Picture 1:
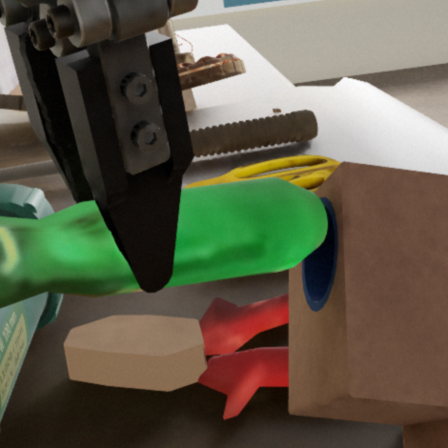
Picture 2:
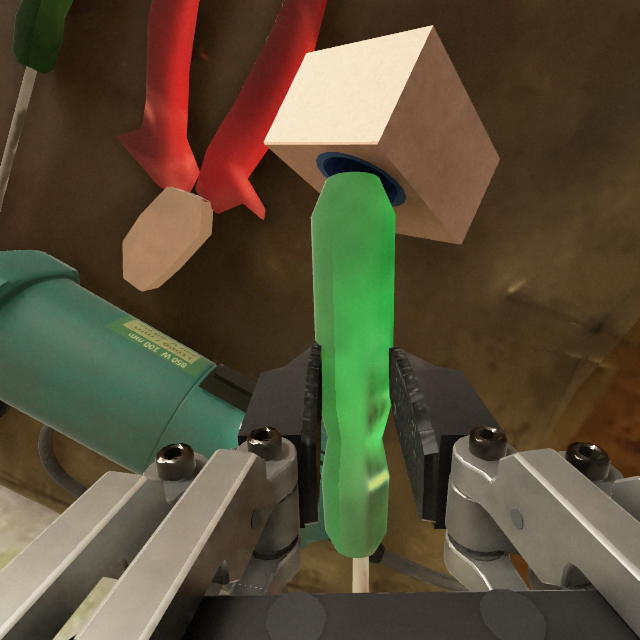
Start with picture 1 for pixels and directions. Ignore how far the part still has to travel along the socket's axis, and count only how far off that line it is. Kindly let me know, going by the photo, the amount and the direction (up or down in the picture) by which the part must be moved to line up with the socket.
Down, 9.0 mm
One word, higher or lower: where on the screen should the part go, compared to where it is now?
lower
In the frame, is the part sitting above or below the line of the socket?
Above
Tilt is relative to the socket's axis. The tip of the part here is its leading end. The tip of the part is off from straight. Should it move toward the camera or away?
toward
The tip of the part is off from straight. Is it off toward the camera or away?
away
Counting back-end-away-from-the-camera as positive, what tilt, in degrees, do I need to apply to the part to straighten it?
22.4 degrees
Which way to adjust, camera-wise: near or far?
Far.
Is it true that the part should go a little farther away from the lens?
Yes
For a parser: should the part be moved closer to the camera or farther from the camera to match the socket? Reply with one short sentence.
It should be moved farther from the camera.
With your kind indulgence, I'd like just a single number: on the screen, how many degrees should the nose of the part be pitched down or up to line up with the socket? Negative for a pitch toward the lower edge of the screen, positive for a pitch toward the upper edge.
-12.5°
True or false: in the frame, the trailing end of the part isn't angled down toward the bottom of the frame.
False
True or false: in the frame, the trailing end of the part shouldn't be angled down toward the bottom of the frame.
True
